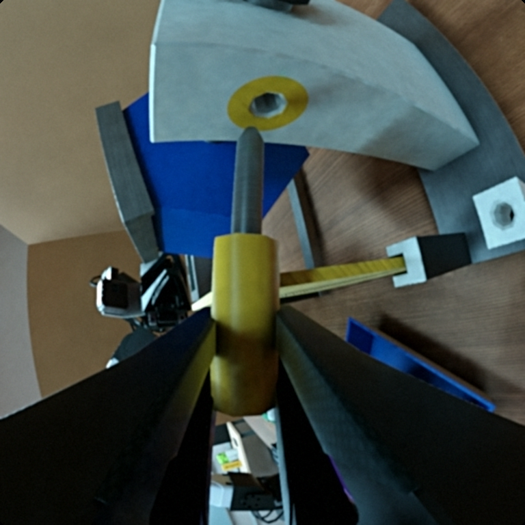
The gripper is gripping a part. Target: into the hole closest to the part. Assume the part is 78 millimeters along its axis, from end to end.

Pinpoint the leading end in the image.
(251, 129)

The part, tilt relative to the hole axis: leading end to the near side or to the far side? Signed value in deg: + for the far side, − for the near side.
3

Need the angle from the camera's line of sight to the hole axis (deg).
47

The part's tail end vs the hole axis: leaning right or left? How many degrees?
12 degrees left

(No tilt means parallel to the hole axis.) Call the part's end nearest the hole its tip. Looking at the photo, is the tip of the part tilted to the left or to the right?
To the right.

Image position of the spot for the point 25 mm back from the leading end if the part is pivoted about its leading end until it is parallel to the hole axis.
(267, 200)

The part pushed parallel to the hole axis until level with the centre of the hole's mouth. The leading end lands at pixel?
(247, 115)

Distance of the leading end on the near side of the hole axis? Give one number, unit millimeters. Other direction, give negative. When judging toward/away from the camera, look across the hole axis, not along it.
-1.9

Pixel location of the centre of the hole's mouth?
(268, 106)

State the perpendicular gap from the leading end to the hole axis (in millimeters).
7.2
